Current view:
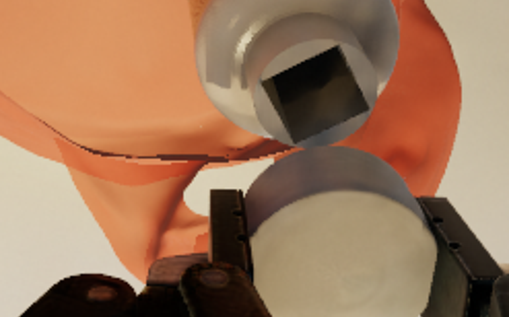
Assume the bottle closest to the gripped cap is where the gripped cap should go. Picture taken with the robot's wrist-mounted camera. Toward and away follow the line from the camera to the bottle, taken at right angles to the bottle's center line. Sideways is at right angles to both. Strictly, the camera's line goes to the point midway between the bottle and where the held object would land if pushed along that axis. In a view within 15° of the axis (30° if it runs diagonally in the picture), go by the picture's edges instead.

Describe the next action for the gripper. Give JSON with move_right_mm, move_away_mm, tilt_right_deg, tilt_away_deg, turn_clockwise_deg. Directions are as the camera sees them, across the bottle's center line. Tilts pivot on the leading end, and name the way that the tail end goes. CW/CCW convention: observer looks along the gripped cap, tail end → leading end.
{"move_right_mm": 8.4, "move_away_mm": -10.6, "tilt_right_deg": 3, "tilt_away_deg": 7, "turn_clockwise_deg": 0}
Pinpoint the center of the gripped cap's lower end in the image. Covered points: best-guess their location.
(325, 222)
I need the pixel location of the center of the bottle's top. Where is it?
(316, 96)
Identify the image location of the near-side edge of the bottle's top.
(296, 44)
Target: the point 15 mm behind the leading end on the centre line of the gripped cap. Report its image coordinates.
(335, 263)
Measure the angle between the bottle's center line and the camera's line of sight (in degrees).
32°
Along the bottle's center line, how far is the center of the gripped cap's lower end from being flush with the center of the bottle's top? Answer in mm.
33.5 mm
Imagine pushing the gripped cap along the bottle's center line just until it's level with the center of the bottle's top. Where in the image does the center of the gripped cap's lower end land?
(297, 140)
